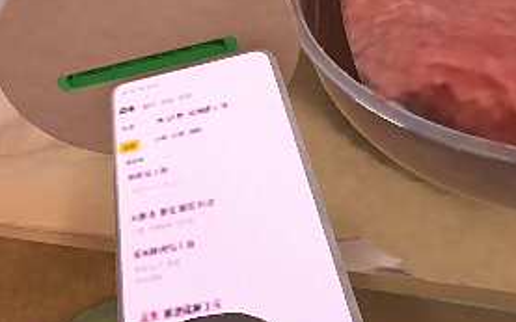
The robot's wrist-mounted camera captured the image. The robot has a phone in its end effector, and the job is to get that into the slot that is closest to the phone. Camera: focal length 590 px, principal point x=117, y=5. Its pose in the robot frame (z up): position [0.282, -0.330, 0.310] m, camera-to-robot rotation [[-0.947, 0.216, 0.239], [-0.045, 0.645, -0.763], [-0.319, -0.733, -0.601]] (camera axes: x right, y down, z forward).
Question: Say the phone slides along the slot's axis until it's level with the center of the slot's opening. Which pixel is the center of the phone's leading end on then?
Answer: x=188, y=59
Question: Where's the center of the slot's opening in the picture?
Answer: x=144, y=64
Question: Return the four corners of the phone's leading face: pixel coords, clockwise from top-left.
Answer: x=115, y=82, x=263, y=45, x=265, y=55, x=120, y=91
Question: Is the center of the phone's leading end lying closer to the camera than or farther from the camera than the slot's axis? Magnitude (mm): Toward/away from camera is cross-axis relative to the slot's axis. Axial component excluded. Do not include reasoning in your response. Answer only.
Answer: closer, 0.8 mm
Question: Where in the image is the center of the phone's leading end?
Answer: x=189, y=68
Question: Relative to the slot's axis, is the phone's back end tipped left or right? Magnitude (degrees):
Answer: right, 1.4 deg
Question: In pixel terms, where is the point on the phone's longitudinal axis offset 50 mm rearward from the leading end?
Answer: x=205, y=161
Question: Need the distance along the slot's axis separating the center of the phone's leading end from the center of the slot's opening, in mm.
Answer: 6.3 mm
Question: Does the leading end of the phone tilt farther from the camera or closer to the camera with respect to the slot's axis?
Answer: closer
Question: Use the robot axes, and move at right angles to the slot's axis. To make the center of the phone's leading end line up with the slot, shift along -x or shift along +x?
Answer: +x
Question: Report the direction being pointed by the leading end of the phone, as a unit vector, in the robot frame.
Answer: [0.07, -1.00, 0.04]
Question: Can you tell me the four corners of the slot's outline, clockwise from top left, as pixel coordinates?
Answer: x=64, y=76, x=224, y=37, x=228, y=52, x=71, y=89
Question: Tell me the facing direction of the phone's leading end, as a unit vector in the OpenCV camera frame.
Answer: [-0.04, -0.65, 0.76]
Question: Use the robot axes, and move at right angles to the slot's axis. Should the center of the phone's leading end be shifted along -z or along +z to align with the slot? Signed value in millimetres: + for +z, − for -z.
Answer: 3.3
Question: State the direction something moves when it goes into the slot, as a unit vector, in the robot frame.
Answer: [0.05, -1.00, 0.00]
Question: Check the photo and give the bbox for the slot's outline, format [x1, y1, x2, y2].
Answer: [64, 37, 228, 89]
